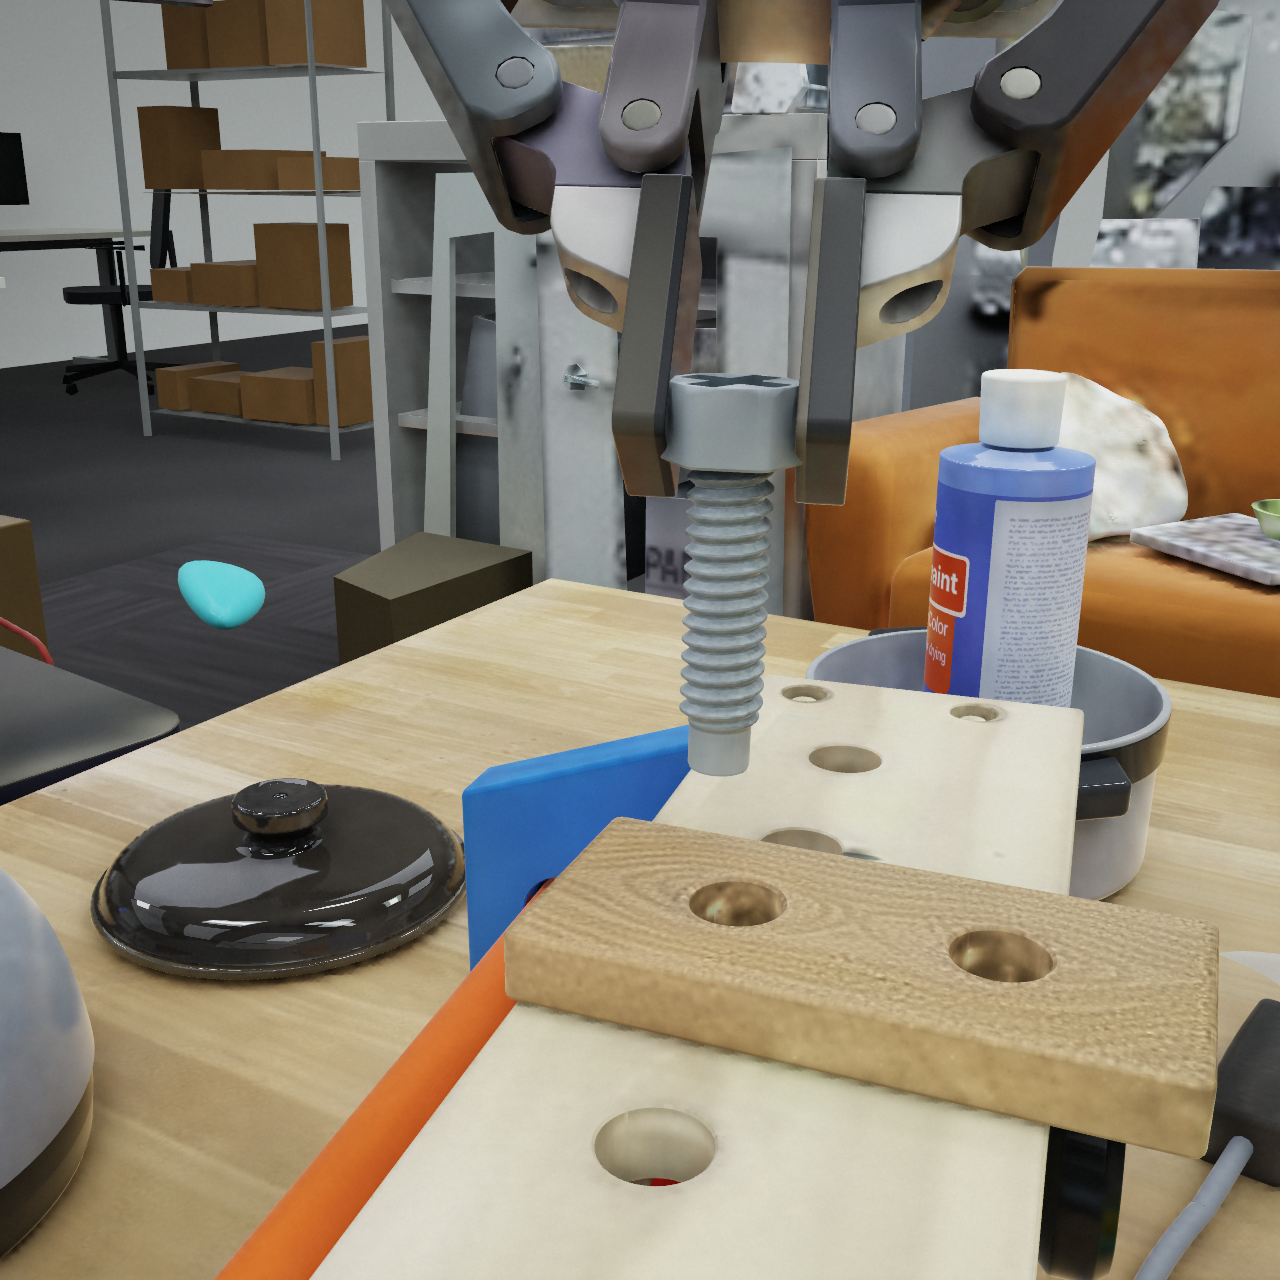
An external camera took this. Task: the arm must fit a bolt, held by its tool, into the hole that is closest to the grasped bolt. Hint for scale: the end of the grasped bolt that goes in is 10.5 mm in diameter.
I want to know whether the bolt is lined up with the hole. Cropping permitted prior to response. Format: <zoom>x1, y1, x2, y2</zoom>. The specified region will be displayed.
<zoom>300, 470, 960, 1130</zoom>
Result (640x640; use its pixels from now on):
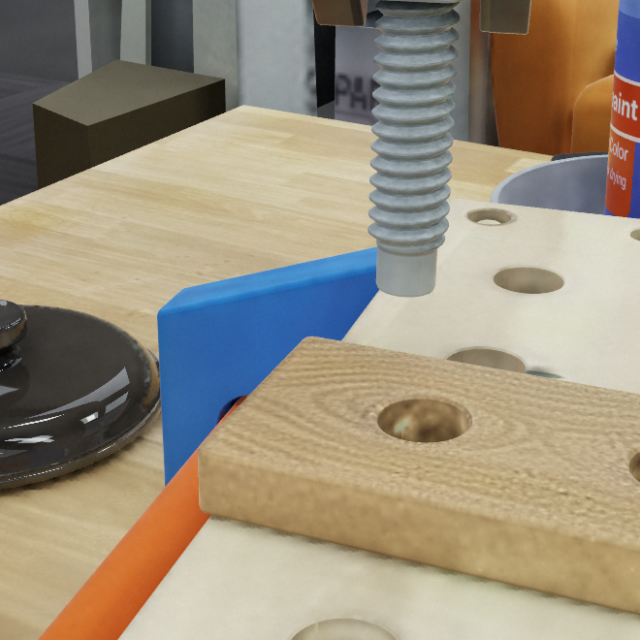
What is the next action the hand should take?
Move the bolt 3 mm right and 2 mm to the near side. Then guide it straight in.
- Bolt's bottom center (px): (405, 287)
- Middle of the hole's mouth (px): (422, 417)
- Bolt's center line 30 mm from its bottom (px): (414, 80)
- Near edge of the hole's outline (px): (422, 441)
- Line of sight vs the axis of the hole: 61°
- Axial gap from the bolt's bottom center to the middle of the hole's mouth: 19 mm
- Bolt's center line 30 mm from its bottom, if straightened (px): (410, 81)
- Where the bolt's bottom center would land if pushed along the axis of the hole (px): (402, 411)
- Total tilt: 2°
